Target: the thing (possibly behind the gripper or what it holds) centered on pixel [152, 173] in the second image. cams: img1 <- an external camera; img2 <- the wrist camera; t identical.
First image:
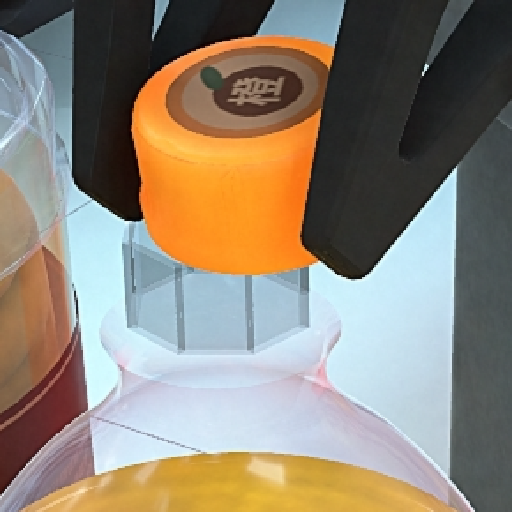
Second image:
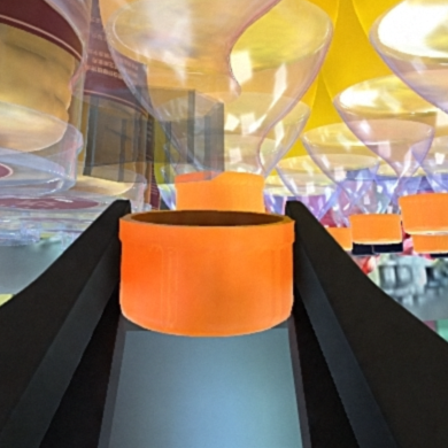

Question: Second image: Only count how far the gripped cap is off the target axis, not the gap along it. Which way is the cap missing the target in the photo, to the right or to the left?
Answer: It's missing it to the right.

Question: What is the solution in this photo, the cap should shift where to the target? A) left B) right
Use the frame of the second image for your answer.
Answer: A

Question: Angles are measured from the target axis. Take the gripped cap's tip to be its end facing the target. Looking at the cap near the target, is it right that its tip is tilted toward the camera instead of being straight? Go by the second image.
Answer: Yes

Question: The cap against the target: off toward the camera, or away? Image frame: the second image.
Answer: away

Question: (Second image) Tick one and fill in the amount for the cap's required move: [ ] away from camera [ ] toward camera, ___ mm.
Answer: Toward camera, 2.6 mm
